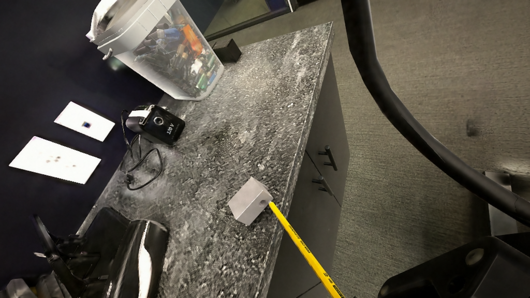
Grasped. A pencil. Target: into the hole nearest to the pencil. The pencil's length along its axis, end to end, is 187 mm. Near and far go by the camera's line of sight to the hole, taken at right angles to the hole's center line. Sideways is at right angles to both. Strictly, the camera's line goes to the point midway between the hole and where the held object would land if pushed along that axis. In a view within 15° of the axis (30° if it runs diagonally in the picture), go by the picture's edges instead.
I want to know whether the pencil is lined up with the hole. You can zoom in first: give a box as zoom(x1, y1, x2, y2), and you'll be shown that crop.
zoom(210, 150, 310, 250)
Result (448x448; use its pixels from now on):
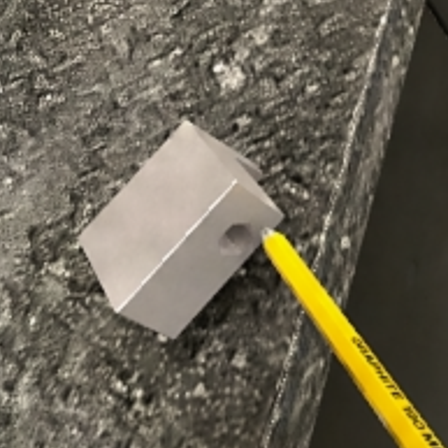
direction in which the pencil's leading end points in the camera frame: [-0.34, -0.24, 0.91]
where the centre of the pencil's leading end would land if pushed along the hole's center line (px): x=258, y=222
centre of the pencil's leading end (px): x=262, y=226
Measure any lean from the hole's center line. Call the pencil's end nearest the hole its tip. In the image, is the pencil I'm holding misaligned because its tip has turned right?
Yes
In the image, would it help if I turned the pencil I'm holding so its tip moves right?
No
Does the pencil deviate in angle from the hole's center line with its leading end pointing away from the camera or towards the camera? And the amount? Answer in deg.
away, 14°
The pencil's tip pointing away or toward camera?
away
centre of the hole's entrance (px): x=236, y=239
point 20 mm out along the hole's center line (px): x=268, y=281
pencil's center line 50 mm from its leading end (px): x=331, y=322
